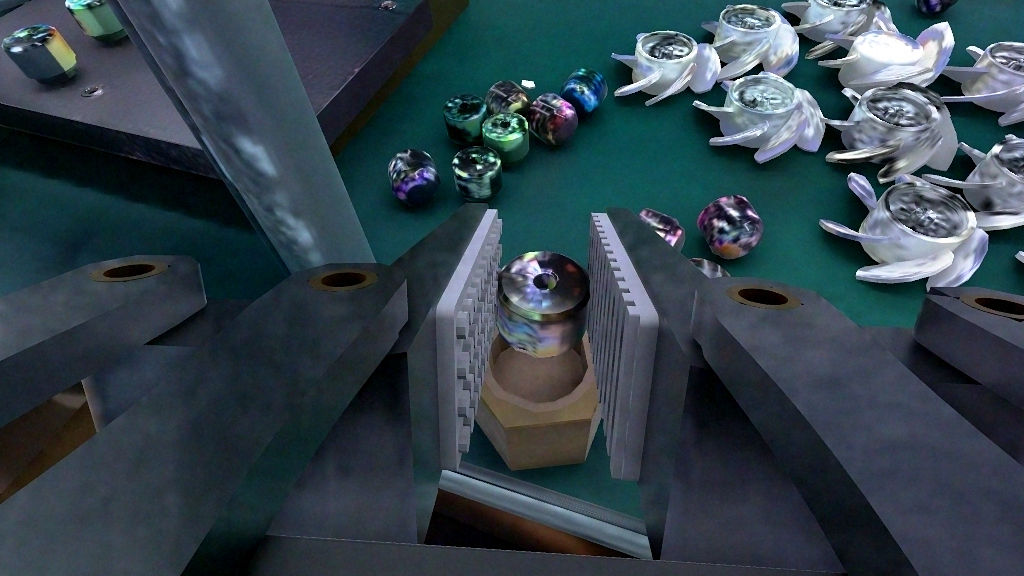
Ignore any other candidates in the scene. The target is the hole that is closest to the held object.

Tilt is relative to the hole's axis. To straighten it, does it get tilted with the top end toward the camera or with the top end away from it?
Top toward
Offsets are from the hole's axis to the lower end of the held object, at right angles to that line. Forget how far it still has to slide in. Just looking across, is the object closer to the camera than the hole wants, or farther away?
closer
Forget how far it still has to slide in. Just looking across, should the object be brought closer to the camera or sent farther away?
farther away
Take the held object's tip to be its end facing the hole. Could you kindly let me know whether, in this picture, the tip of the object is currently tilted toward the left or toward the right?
The tip is tilted toward the left.
